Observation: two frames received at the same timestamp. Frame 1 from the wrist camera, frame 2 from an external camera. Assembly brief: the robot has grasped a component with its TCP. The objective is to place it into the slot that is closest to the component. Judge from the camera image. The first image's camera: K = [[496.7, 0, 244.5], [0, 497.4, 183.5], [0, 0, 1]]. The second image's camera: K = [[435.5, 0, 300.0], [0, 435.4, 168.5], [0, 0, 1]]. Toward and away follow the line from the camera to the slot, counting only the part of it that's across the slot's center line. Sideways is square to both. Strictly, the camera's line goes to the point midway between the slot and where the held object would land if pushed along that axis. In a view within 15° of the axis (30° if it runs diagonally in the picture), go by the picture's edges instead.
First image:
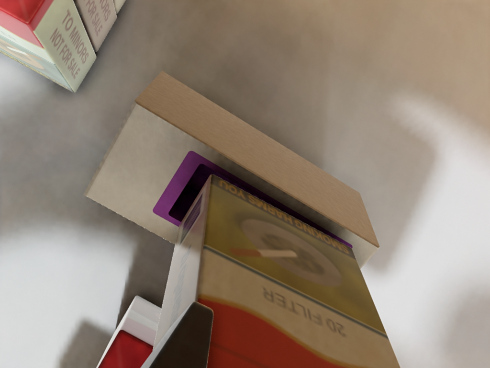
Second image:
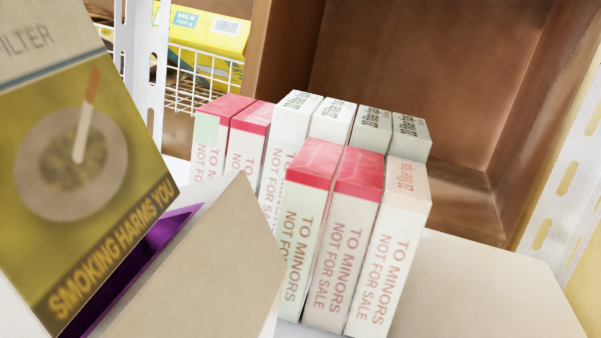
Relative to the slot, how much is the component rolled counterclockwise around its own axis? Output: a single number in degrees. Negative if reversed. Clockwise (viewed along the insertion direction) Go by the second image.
1.3
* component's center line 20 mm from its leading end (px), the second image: [54, 190]
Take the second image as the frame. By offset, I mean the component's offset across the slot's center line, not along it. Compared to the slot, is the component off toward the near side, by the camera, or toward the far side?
Toward the near side, 4.9 mm.
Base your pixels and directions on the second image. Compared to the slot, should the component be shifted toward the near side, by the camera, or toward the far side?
Toward the far side, 4.9 mm.
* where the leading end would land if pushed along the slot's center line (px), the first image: [267, 226]
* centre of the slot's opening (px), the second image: [109, 273]
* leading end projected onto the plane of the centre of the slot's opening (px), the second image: [111, 279]
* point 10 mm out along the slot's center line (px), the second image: [90, 242]
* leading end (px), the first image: [266, 236]
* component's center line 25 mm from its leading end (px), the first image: [271, 280]
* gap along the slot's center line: 7.0 mm
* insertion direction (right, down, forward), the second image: [0.36, 0.88, 0.32]
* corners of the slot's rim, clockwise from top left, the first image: [200, 162], [338, 243], [300, 288], [167, 214]
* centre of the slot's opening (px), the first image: [253, 229]
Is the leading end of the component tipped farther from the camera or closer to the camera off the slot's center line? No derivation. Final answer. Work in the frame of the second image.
farther
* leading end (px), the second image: [97, 257]
